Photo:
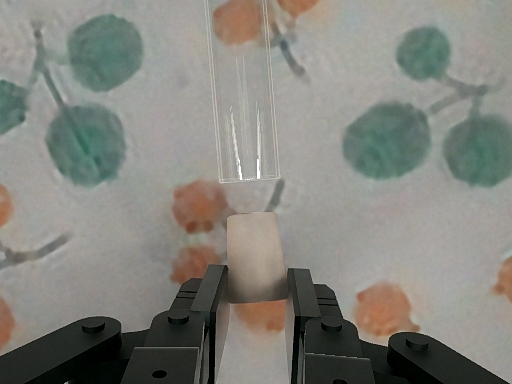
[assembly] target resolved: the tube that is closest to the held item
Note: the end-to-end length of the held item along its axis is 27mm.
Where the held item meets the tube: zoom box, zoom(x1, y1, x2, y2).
zoom(170, 150, 360, 340)
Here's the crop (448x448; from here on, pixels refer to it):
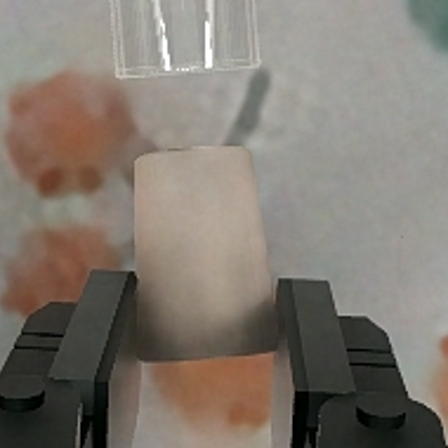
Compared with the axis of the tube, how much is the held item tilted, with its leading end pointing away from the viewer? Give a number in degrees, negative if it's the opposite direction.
11
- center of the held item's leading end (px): [193, 153]
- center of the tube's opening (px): [188, 72]
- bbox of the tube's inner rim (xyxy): [125, 67, 251, 77]
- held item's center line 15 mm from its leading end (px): [201, 264]
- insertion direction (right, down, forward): [-0.08, -1.00, -0.03]
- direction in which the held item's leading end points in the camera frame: [-0.08, -0.98, 0.16]
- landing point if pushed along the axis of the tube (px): [186, 72]
